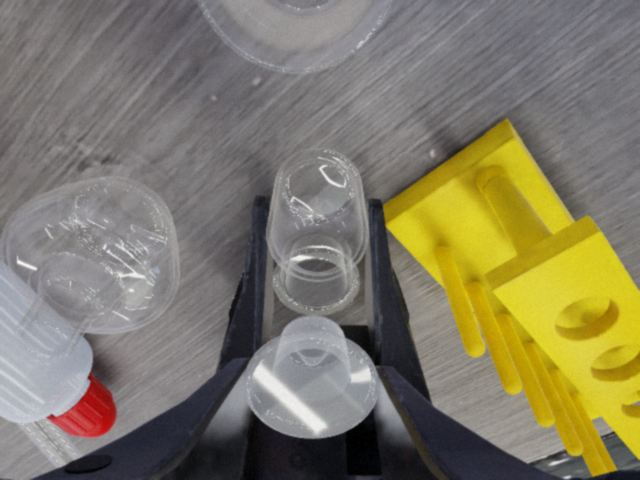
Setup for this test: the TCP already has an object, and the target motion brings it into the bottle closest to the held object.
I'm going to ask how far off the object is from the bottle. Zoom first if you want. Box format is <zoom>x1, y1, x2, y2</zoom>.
<zoom>210, 180, 460, 430</zoom>
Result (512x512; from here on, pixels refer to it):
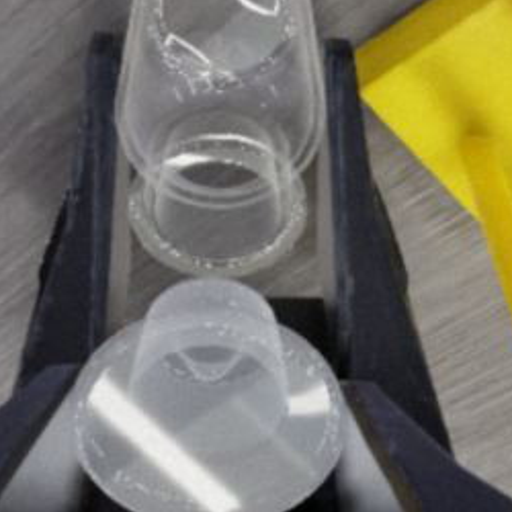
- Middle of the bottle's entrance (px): (217, 215)
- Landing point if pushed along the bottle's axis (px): (213, 213)
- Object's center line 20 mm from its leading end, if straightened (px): (207, 437)
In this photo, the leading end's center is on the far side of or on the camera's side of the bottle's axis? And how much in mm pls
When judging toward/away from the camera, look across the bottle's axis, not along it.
Camera's side, 0.4 mm
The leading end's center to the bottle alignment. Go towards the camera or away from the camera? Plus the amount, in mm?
Away, 0.4 mm
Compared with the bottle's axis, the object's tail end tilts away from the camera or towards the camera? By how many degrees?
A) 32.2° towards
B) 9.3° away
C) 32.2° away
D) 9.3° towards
D
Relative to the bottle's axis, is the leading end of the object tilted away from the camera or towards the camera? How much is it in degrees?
Away, 9.3°
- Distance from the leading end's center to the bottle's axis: 0.8 mm
